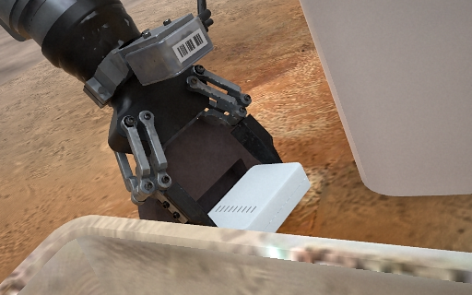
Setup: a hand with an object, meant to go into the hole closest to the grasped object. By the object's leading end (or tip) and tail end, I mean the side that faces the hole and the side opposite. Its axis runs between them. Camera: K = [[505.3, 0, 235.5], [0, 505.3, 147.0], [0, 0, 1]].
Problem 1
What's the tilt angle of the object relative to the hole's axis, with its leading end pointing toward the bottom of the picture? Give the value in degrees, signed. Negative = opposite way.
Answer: -0.7

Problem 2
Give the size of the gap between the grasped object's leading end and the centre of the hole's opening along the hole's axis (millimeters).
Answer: 24

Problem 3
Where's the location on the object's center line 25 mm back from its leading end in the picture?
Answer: (254, 205)

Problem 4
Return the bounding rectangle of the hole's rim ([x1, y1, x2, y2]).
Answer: [182, 156, 252, 238]

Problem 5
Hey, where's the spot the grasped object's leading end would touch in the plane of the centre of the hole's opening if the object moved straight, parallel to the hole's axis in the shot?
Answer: (210, 205)

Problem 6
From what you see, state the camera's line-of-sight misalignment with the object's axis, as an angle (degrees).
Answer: 44.3

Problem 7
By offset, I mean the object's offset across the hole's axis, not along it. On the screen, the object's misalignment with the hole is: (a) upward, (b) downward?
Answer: (b) downward

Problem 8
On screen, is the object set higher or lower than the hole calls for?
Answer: lower

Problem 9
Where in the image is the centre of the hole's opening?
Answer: (219, 195)

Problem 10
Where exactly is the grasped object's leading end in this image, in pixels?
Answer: (231, 204)

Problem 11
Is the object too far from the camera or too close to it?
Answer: Too close to the camera, by 10 mm.

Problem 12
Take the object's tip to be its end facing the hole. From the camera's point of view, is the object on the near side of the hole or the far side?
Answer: The near side.

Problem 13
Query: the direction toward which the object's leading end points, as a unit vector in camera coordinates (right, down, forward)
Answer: [-0.71, 0.07, 0.70]

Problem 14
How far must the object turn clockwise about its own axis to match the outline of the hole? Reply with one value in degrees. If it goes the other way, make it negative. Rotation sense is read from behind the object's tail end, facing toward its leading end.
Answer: 1.0
